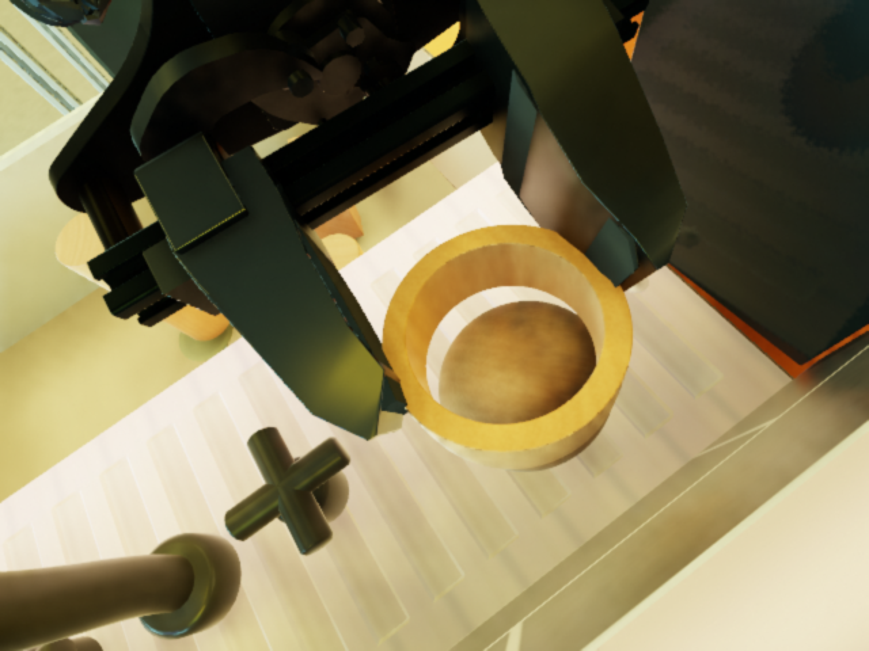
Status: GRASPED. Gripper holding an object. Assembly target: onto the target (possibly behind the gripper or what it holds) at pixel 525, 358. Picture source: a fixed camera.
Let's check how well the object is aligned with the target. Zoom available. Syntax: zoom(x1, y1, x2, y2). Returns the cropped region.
zoom(360, 140, 730, 510)
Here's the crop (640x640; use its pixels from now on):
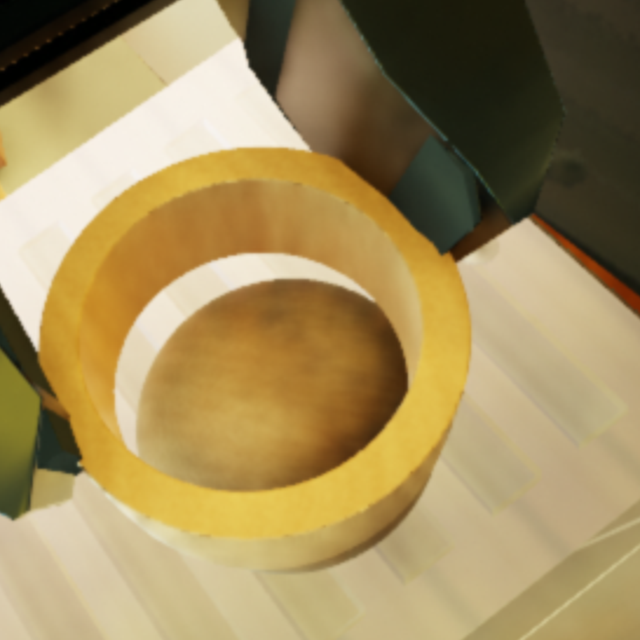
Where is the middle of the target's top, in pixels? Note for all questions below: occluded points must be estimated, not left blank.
[285, 378]
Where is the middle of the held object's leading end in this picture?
[256, 380]
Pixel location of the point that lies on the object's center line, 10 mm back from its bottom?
[248, 345]
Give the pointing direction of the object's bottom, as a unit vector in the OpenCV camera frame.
[0.21, 0.42, 0.88]
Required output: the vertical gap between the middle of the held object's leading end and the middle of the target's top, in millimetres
8
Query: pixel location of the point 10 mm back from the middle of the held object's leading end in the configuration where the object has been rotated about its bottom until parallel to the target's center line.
[251, 349]
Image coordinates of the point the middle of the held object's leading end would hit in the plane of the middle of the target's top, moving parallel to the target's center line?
[259, 401]
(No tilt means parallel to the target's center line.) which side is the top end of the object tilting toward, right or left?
left
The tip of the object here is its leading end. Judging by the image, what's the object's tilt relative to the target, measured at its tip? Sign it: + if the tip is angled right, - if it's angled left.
2°
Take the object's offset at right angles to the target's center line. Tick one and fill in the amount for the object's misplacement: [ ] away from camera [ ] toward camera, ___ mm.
Toward camera, 3 mm
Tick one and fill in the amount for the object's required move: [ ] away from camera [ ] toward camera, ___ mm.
Away from camera, 3 mm
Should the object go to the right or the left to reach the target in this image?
The right
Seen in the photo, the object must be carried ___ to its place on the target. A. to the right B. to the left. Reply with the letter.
A
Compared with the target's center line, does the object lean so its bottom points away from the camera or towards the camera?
towards
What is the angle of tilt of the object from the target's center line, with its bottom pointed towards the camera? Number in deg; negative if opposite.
3
